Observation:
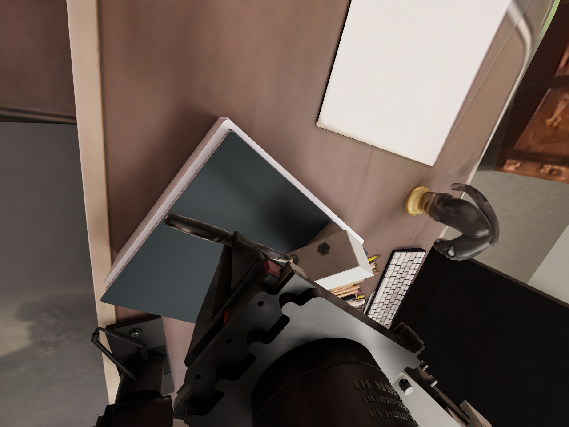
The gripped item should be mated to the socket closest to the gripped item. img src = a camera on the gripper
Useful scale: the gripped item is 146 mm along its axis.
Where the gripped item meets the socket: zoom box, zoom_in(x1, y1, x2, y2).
zoom_in(230, 220, 330, 320)
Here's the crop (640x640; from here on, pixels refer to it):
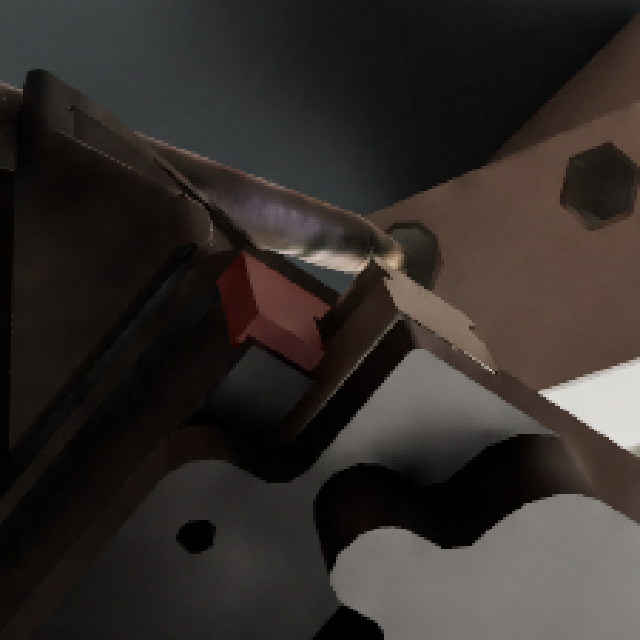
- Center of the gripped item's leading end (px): (403, 261)
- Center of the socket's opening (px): (403, 264)
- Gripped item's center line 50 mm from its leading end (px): (229, 202)
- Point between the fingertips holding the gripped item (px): (90, 163)
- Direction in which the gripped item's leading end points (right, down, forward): [0.55, 0.35, 0.76]
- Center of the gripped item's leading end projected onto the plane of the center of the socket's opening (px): (411, 264)
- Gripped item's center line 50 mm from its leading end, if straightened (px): (228, 193)
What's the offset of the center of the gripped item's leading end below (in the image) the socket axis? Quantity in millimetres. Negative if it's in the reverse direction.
-1
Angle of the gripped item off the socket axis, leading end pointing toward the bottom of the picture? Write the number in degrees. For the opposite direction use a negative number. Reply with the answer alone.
-1
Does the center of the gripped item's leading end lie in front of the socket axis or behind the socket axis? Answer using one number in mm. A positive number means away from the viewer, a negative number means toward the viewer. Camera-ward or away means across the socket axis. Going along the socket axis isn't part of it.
-2
